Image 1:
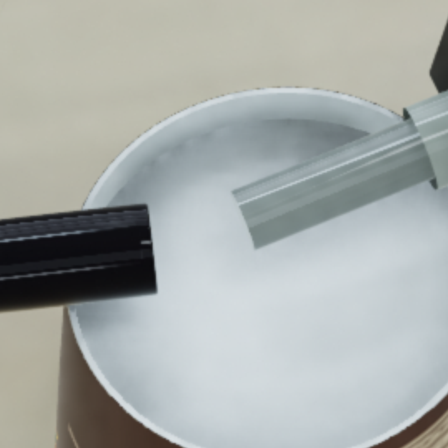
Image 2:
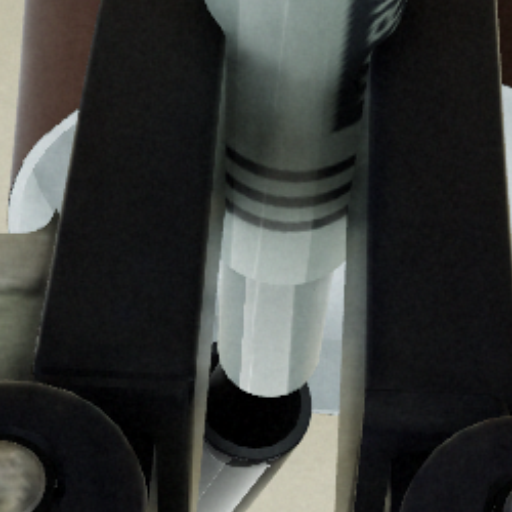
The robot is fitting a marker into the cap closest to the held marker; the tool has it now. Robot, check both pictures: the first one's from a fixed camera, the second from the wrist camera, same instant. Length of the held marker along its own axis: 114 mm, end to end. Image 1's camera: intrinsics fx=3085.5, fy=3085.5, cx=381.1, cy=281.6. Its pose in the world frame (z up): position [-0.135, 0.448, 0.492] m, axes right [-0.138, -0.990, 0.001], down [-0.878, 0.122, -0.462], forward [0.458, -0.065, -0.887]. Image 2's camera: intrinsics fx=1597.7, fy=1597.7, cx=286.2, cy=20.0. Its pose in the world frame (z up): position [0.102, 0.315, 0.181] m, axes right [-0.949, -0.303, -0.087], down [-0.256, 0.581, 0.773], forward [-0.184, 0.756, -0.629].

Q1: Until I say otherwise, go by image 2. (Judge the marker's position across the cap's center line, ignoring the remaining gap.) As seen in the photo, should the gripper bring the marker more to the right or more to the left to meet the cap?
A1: It should bring it more to the right.

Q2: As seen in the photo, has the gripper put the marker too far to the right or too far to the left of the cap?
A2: It has put it too far to the left.

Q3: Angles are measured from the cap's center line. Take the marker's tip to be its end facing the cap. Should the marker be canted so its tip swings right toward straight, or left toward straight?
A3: Left

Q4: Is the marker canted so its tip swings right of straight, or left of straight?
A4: Right

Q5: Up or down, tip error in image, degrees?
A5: Up 4°

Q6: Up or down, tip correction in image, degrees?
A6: Down 4°

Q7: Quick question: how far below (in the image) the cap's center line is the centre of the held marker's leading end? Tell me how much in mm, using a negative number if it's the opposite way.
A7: 1.4

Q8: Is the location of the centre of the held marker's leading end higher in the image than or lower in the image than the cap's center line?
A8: lower
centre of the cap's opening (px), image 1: x=153, y=248
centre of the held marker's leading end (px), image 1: x=242, y=221
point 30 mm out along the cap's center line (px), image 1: x=367, y=223
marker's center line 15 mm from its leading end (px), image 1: x=342, y=180
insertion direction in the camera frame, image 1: [-0.99, 0.12, -0.08]
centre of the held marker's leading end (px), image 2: x=269, y=347
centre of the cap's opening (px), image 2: x=249, y=395
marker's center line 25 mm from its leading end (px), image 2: x=281, y=218
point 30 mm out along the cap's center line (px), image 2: x=355, y=241
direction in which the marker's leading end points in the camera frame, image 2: [-0.05, 0.56, 0.83]
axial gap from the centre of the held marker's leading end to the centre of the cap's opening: 12.8 mm
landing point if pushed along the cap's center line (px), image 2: x=228, y=407
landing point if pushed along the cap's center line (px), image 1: x=151, y=231

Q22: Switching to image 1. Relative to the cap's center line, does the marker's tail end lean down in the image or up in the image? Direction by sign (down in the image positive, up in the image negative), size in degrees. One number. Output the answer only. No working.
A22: -15

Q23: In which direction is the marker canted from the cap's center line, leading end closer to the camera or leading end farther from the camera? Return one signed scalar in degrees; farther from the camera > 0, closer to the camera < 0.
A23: -2
